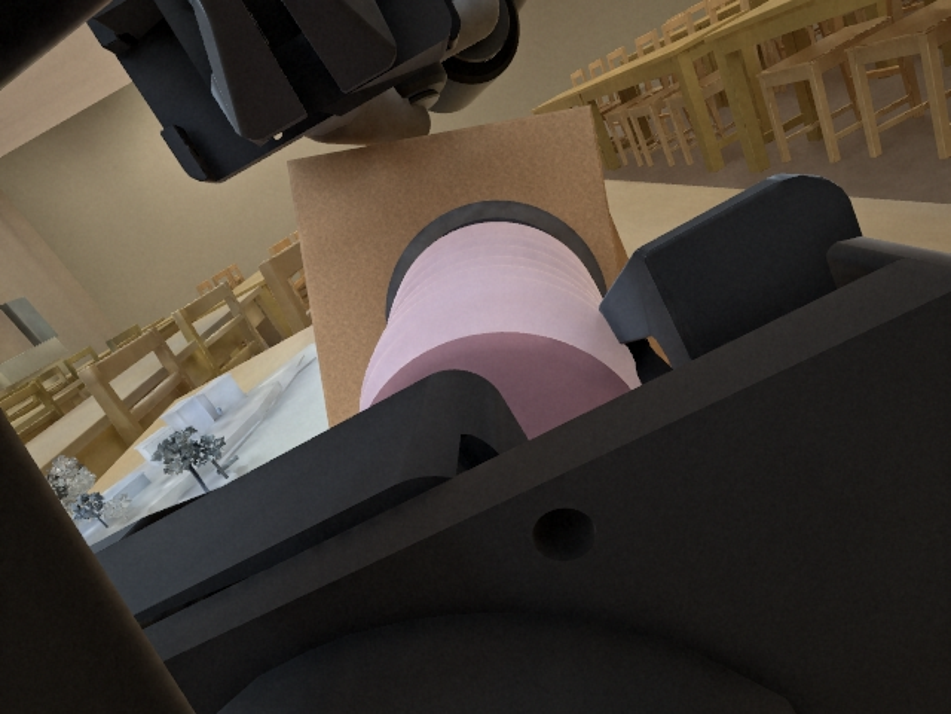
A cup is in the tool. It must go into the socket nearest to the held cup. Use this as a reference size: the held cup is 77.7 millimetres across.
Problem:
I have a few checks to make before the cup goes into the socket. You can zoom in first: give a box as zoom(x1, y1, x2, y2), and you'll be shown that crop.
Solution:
zoom(290, 100, 680, 490)
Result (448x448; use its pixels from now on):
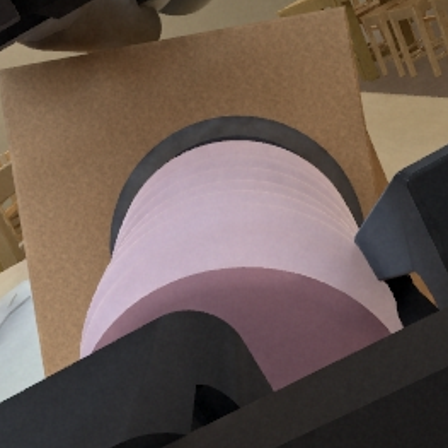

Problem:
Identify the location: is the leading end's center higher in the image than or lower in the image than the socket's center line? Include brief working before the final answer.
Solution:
Leading end at (237, 261), socket at (236, 243)
Gap along the axis ≈ 22.0 mm
Pushed straight in, it lands at (237, 266)
Its miss has a component of 23.1 px toward the bottom of the picture
Scale that way ≈ 2.76 px/mm
Offset = 23.1 / 2.76 = 8.4 mm
Final answer: lower

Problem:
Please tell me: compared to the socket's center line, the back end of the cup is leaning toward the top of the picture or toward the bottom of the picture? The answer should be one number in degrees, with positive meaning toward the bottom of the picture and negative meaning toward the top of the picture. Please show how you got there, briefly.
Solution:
Leading end at (237, 261)
50 mm back along its center line: (236, 322)
If it were straight, that would be at (237, 246)
The difference has a component of 75.4 px toward the bottom of the picture
At about 4.01 px/mm, that's 75.4 / 4.01 = 18.8 mm
Its back end leans asin(18.8 / 50) = 22° that way, so its leading end points toward the top of the picture
Final answer: 22
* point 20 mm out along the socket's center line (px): (236, 236)
